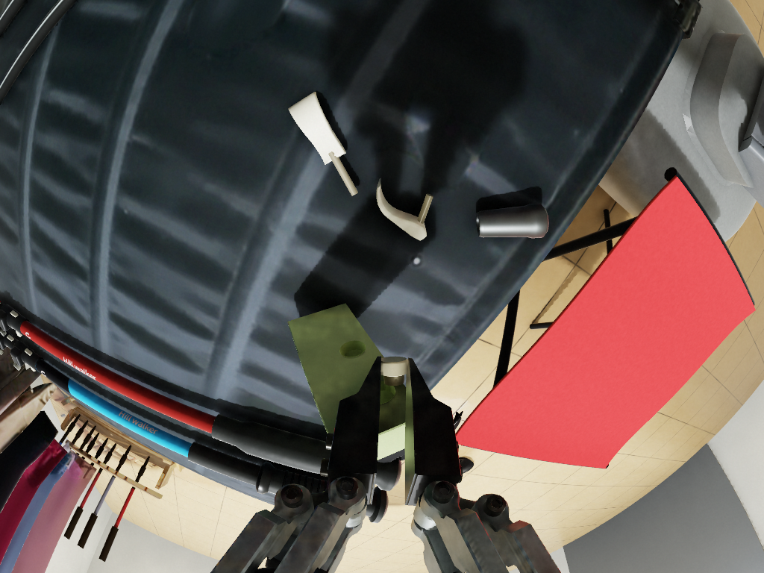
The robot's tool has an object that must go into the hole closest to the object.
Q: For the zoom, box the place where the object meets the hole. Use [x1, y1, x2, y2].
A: [350, 320, 460, 430]
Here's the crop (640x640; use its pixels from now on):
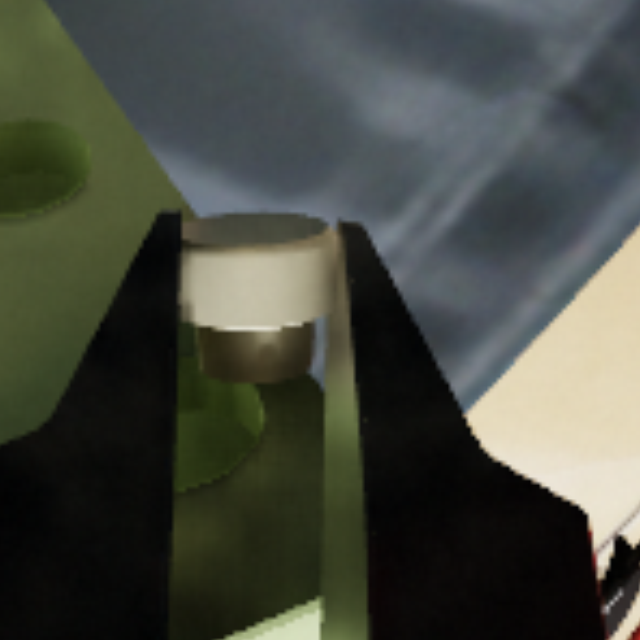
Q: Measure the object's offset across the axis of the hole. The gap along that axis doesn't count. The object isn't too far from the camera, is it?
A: No, it isn't.
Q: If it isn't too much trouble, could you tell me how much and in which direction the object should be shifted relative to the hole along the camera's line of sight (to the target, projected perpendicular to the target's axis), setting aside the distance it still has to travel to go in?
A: 1.2 mm away from the camera
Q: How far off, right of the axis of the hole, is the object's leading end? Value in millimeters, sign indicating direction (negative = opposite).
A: 6.5
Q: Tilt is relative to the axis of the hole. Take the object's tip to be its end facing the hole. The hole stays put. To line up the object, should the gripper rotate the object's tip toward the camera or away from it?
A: Rotate the tip 28° away from the camera.
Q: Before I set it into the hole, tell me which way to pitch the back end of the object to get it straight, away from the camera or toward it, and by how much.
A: Toward the camera by 28°
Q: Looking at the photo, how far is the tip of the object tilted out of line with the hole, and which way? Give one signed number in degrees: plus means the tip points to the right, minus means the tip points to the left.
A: -6°
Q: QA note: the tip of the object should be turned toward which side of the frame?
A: Right
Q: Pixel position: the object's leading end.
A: (256,366)
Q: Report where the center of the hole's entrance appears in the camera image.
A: (171,422)
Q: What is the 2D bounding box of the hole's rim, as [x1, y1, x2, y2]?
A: [81, 357, 264, 490]
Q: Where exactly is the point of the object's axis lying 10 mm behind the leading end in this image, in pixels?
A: (251,228)
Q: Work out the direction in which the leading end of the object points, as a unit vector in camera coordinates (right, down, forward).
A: [0.04, 1.00, 0.00]
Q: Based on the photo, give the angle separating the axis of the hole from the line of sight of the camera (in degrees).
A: 44
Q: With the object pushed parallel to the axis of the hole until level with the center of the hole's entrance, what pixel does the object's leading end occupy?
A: (263,420)
